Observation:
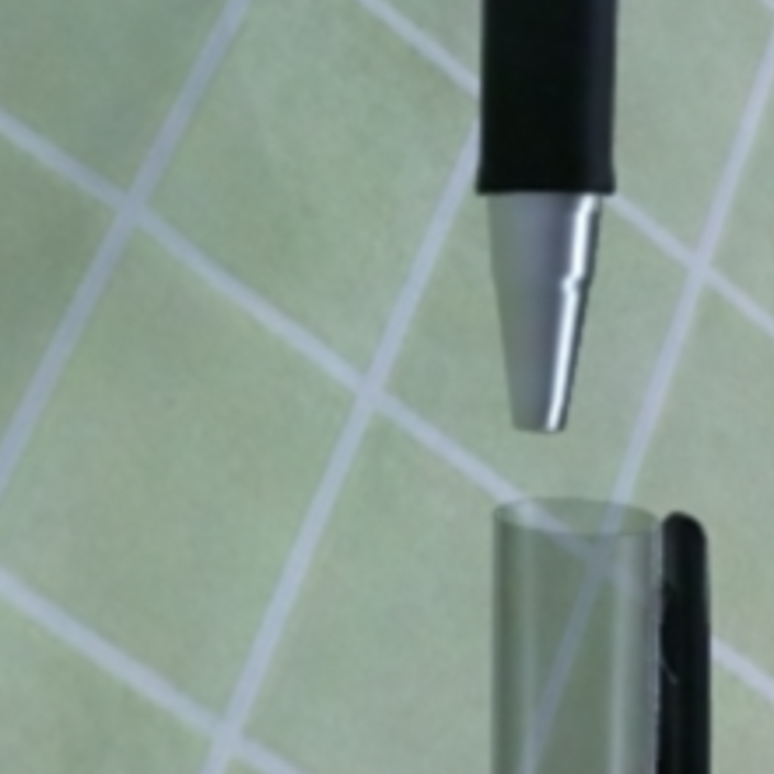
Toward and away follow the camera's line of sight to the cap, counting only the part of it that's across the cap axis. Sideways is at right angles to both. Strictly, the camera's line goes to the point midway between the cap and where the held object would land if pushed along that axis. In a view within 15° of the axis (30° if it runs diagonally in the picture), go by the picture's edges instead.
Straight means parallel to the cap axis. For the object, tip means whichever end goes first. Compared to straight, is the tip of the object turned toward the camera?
Yes
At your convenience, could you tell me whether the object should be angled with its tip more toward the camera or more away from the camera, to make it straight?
Away
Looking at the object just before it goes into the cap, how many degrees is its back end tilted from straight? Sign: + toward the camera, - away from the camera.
-6°
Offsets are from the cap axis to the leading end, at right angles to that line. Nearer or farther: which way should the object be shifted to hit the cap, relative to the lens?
Nearer
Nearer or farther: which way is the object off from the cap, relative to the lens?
Farther
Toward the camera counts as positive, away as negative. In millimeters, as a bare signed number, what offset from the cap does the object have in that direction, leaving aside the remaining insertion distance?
-3.9
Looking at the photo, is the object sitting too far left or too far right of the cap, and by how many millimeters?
Too far left, 2.2 mm
